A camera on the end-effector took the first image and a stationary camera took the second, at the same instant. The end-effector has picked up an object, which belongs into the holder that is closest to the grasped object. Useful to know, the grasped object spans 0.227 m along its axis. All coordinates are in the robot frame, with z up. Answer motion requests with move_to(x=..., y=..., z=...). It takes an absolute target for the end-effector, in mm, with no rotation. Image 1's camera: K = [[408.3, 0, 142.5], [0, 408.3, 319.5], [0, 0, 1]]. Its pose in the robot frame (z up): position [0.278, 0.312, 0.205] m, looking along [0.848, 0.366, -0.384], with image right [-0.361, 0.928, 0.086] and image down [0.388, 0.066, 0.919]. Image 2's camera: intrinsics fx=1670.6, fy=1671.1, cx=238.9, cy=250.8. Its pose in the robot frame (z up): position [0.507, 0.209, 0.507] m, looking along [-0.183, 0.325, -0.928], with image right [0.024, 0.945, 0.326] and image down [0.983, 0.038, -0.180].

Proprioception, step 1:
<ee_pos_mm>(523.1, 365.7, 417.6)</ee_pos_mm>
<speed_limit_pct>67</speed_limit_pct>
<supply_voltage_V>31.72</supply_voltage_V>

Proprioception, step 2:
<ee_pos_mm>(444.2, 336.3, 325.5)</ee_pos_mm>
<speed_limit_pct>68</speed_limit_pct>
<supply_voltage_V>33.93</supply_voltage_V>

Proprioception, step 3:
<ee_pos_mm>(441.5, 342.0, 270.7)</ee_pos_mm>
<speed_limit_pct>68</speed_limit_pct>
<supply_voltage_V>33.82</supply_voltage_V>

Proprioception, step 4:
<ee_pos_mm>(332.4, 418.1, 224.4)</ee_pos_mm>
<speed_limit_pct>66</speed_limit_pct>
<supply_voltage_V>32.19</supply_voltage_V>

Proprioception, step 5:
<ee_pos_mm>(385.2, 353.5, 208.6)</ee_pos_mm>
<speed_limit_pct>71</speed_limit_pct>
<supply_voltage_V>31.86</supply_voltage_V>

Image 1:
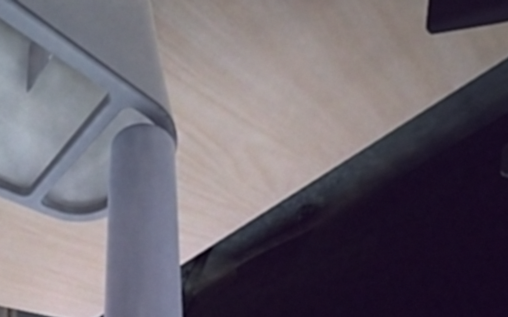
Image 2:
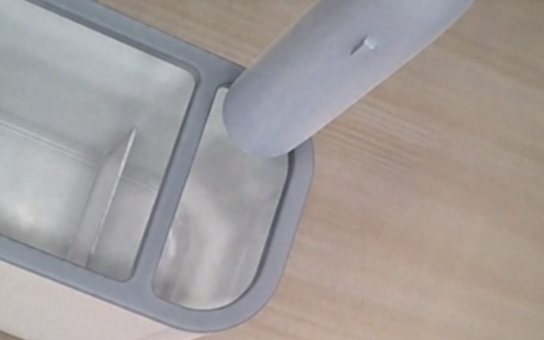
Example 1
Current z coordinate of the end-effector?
208.6 mm
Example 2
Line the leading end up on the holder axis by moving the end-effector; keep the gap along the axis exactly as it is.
move_to(x=409.1, y=345.7, z=208.6)
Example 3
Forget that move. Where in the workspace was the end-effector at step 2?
(444.2, 336.3, 325.5)
